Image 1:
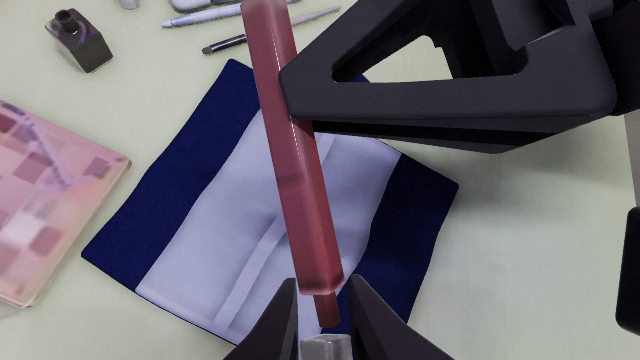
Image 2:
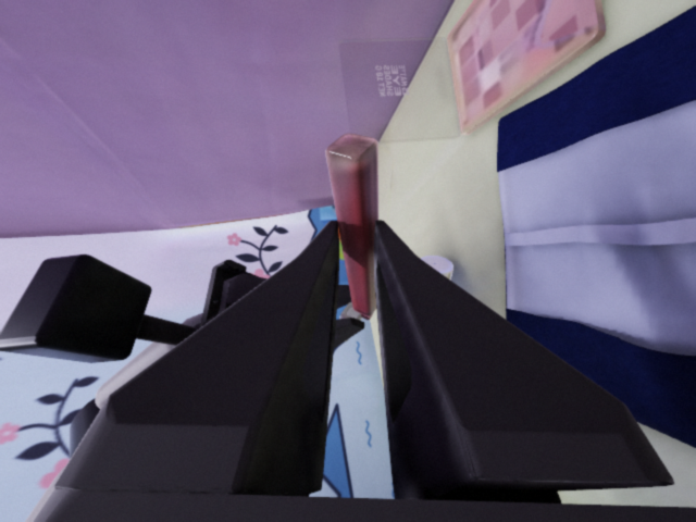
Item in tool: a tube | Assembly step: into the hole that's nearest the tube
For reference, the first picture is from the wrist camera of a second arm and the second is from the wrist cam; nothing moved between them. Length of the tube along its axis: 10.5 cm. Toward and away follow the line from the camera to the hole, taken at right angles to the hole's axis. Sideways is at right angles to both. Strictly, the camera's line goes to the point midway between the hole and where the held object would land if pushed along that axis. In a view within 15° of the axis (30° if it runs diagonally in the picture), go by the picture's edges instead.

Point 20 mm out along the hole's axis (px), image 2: [359, 300]
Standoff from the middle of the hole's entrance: 2.8 mm
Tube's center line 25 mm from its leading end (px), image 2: [364, 293]
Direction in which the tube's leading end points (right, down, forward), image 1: [0.20, 0.98, -0.02]
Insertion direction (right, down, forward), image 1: [0.08, 0.96, -0.26]
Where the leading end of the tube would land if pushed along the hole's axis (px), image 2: [365, 316]

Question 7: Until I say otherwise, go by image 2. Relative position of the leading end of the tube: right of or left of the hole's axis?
Right

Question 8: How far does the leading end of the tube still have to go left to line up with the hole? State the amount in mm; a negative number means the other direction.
7.7
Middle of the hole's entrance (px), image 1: [325, 337]

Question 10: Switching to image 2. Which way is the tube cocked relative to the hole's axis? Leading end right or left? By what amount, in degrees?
15.5 degrees right

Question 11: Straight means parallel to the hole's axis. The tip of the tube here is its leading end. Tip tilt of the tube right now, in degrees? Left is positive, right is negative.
-15.5°
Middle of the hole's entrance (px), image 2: [353, 313]
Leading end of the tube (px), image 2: [366, 314]
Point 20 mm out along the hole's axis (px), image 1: [320, 267]
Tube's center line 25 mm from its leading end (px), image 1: [314, 245]
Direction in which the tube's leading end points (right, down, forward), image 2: [0.10, 0.62, 0.78]
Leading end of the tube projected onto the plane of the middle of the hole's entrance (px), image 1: [331, 332]
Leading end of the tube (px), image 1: [330, 323]

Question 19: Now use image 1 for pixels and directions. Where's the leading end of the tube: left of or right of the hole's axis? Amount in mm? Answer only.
1.8 mm right

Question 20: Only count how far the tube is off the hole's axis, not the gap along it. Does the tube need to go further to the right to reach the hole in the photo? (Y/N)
N
